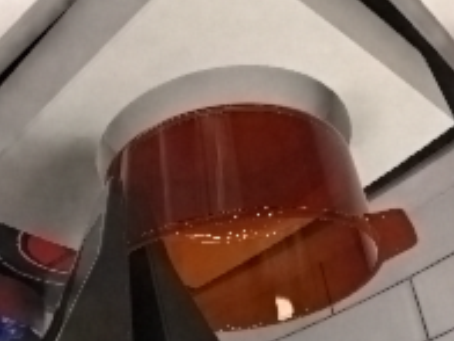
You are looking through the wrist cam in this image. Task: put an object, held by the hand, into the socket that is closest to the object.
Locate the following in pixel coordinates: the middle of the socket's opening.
(226, 158)

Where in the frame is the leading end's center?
(228, 177)

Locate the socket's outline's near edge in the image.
(210, 68)

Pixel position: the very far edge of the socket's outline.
(237, 223)

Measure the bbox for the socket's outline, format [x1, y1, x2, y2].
[96, 65, 350, 226]

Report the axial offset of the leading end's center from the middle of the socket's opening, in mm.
2.8 mm

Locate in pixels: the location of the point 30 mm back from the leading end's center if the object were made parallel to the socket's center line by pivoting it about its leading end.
(241, 257)

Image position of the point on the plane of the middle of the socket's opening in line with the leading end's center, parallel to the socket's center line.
(226, 170)

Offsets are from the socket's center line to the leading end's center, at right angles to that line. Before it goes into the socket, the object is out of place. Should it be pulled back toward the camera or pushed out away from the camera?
Pulled back

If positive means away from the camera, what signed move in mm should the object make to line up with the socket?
-6.5 mm

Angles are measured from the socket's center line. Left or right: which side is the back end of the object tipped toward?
Left

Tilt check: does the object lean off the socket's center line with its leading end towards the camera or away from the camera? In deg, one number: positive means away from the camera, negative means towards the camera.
-2
